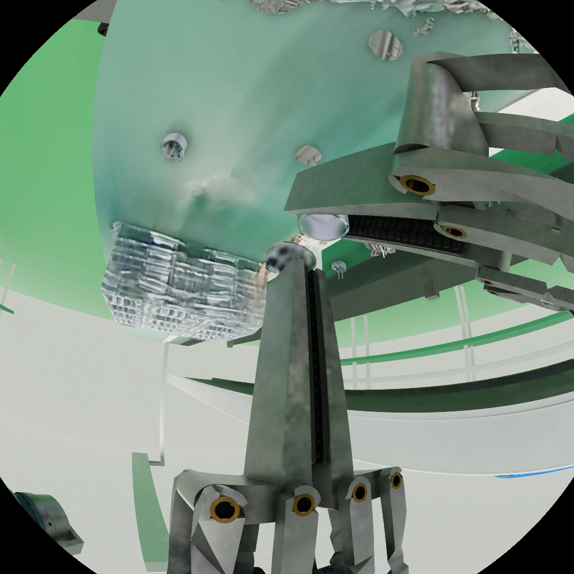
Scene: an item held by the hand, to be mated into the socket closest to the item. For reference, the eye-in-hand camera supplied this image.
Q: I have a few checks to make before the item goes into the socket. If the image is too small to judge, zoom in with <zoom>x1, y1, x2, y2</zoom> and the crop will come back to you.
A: <zoom>190, 140, 390, 340</zoom>
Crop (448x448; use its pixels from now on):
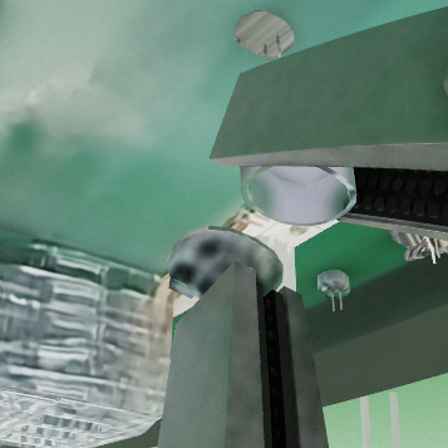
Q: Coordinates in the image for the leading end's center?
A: (225, 267)
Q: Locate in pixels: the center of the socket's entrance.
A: (300, 195)
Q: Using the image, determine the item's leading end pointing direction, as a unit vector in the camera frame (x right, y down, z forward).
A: [0.02, -0.78, 0.63]
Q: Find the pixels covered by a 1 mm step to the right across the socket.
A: 4.5
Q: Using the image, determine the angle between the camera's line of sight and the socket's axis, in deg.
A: 54°
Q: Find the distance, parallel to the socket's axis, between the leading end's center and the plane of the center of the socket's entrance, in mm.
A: 19.1 mm
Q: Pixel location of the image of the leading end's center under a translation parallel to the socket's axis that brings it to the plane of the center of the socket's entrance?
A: (227, 192)
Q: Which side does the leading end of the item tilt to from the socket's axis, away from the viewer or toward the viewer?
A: away
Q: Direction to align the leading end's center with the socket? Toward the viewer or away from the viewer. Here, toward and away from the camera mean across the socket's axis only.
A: away
